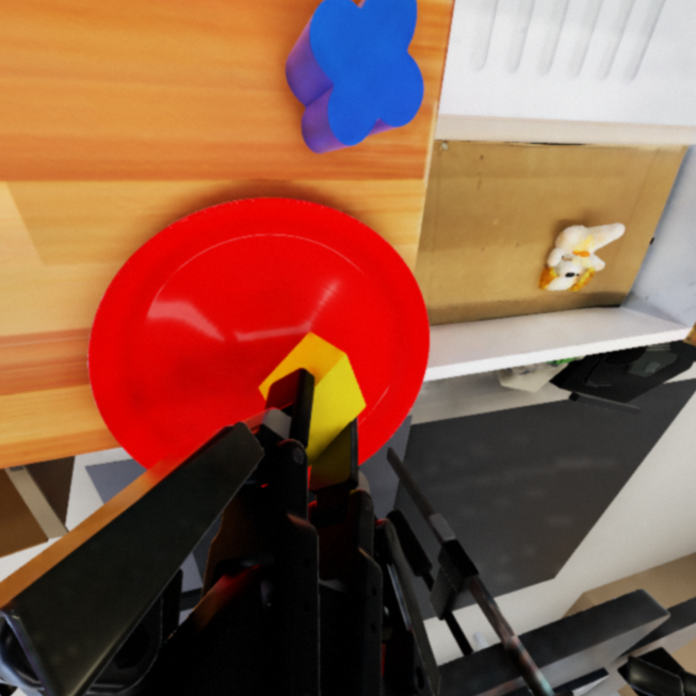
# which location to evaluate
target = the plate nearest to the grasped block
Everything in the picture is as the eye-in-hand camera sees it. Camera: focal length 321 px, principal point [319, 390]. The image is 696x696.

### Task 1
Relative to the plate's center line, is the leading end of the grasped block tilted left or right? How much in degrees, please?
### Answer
9° left
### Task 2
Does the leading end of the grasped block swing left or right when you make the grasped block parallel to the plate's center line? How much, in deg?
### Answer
9° right
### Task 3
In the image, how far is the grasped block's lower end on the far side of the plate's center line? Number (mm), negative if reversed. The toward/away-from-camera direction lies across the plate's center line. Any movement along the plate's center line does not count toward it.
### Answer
-6.3
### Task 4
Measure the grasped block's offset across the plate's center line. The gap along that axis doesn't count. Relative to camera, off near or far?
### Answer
Near
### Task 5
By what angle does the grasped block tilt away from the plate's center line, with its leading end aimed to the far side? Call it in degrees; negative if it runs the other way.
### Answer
6
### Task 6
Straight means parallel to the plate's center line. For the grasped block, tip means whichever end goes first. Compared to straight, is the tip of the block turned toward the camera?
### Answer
No
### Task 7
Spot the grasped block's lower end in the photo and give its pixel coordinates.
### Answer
[295, 381]
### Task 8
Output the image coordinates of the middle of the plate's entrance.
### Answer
[282, 387]
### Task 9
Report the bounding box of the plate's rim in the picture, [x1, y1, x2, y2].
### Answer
[92, 202, 427, 498]
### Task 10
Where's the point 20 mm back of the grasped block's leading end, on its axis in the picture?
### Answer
[308, 396]
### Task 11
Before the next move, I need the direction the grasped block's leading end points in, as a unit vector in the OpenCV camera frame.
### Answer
[-0.39, -0.38, 0.84]
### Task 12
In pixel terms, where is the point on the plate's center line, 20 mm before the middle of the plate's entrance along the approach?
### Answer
[289, 408]
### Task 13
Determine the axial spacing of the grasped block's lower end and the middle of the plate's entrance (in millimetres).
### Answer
8.0
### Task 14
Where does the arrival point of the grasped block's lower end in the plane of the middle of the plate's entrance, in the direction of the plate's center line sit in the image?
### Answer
[292, 373]
